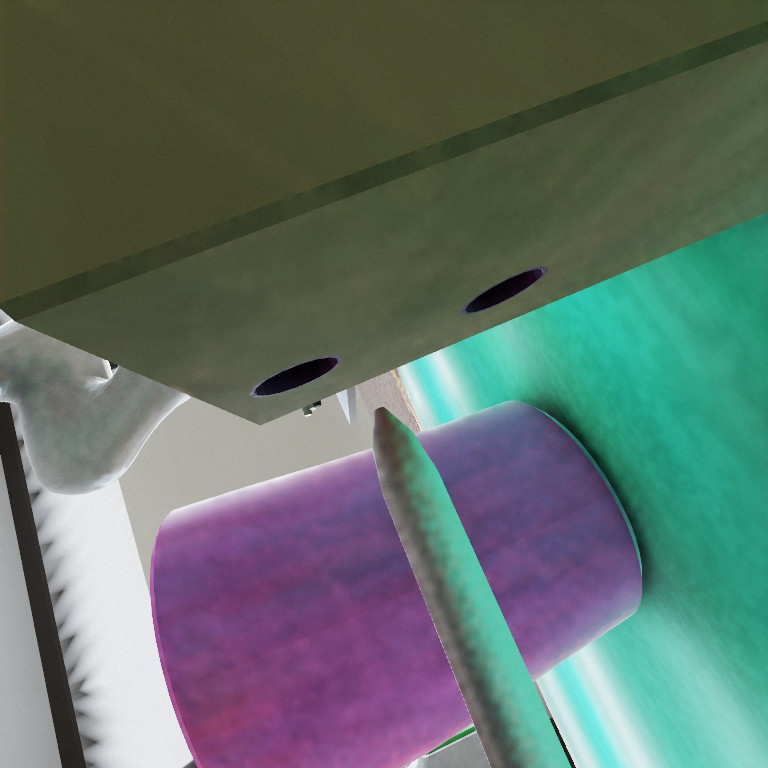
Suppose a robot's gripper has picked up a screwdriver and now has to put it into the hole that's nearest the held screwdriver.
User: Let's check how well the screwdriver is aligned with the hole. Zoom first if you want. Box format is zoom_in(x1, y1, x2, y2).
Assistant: zoom_in(150, 250, 560, 660)
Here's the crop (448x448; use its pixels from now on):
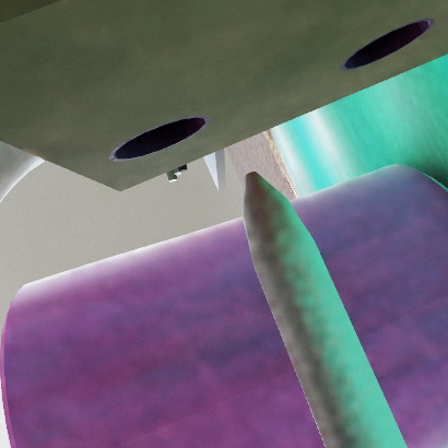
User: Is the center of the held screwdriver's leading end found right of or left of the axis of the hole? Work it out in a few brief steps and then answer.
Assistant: Leading end at [250, 174], hole at [160, 139]
Gap along the axis ≈ 5.9 mm
Pushed straight in, it lands at [225, 118]
Its miss has a component of 67.9 px right
Scale that way ≈ 10.92 px/mm
Offset = 67.9 / 10.92 = 6.2 mm
Final answer: right
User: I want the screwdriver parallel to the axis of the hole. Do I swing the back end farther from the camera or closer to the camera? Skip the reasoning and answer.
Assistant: farther
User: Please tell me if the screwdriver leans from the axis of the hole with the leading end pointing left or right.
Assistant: right
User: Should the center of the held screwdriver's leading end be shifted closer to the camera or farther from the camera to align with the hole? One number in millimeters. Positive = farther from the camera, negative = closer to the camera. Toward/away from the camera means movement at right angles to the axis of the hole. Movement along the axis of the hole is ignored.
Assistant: -2.4
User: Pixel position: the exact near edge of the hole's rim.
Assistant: [152, 129]
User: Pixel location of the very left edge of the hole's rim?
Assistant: [114, 158]
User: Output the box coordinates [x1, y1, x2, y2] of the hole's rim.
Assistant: [114, 117, 205, 159]
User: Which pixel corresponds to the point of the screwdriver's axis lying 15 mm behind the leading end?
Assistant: [317, 333]
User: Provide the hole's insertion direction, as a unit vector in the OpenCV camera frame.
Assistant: [-0.40, -0.91, 0.14]
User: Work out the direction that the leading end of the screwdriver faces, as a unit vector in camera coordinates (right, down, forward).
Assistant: [-0.37, -0.86, 0.36]
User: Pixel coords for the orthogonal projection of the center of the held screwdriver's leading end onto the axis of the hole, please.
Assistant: [185, 199]
